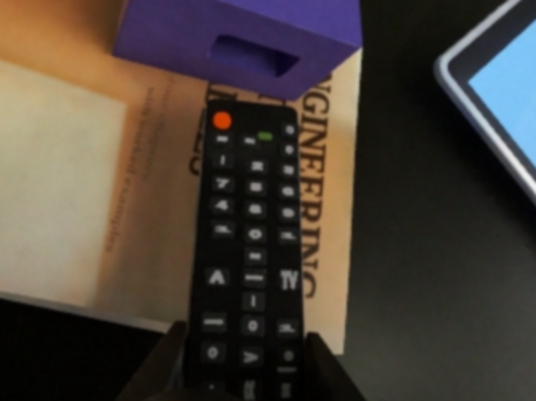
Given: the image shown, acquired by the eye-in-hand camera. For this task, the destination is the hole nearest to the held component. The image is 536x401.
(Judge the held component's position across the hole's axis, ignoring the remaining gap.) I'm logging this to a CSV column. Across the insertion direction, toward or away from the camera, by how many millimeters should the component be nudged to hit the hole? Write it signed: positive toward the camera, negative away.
-3.2
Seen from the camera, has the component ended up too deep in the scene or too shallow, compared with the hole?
Too shallow
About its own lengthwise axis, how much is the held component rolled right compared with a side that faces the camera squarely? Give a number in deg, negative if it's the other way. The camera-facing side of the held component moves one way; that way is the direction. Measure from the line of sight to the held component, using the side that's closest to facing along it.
+11.9
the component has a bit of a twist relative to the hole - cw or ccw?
ccw
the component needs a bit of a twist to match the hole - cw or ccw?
cw
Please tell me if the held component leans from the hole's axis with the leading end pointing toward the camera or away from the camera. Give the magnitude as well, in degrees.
3.8° toward
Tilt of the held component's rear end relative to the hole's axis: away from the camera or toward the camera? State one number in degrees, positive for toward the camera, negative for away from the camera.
-3.8
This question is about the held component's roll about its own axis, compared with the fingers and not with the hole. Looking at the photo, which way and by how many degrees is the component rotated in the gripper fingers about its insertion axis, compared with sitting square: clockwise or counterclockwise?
clockwise, 7.5°
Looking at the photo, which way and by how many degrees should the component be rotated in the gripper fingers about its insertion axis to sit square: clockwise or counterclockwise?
counterclockwise, 7.5°
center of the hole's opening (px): (252, 57)
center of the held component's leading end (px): (249, 109)
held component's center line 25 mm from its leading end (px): (247, 165)
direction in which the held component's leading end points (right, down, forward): [0.02, -0.94, 0.35]
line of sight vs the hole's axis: 56.8°
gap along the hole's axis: 28.6 mm
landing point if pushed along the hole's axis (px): (252, 53)
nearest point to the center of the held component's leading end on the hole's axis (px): (250, 112)
